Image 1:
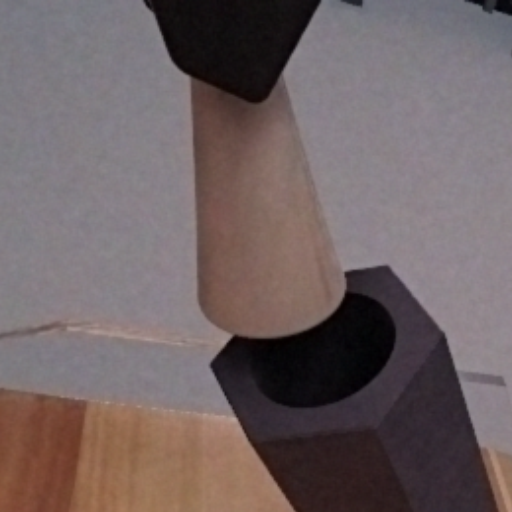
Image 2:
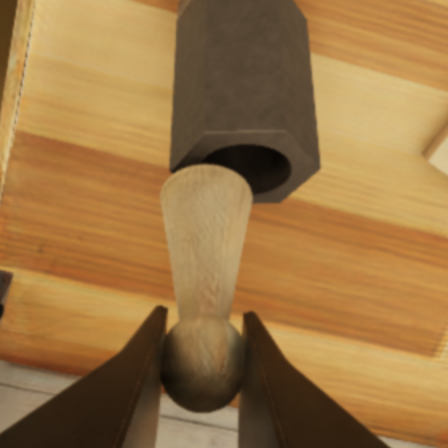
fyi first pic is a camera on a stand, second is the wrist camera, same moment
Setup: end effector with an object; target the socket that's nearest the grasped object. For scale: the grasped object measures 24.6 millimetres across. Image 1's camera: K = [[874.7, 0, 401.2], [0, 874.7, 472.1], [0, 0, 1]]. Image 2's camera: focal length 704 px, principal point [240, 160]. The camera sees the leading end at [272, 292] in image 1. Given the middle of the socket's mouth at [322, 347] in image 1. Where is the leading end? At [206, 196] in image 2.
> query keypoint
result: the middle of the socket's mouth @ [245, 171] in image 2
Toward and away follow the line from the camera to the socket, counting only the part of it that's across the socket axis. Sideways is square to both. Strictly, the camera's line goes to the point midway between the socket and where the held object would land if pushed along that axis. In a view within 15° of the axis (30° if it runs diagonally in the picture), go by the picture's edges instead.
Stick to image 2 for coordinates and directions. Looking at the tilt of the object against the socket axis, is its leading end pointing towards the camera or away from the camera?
Away
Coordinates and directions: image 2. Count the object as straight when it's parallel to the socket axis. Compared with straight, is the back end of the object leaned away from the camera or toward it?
Toward the camera
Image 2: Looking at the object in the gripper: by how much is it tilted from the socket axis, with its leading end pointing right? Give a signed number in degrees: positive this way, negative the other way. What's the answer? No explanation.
0
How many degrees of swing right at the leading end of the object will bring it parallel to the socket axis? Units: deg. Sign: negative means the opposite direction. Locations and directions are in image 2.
0
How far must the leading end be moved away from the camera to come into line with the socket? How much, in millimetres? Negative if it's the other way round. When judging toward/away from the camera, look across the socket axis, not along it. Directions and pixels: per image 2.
-2.6
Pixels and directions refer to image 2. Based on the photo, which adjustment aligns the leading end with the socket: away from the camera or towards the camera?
Towards
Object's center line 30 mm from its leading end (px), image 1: [243, 121]
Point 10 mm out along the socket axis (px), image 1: [301, 305]
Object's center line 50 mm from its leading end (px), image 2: [203, 359]
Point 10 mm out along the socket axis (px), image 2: [245, 202]
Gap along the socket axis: 6.4 mm
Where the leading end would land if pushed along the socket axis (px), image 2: [206, 176]
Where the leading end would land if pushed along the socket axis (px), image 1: [286, 318]
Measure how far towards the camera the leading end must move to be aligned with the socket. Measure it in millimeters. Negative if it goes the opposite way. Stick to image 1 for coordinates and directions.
+10.3
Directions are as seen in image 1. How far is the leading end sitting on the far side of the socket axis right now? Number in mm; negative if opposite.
+10.3
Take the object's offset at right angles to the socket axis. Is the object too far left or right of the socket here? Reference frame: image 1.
left
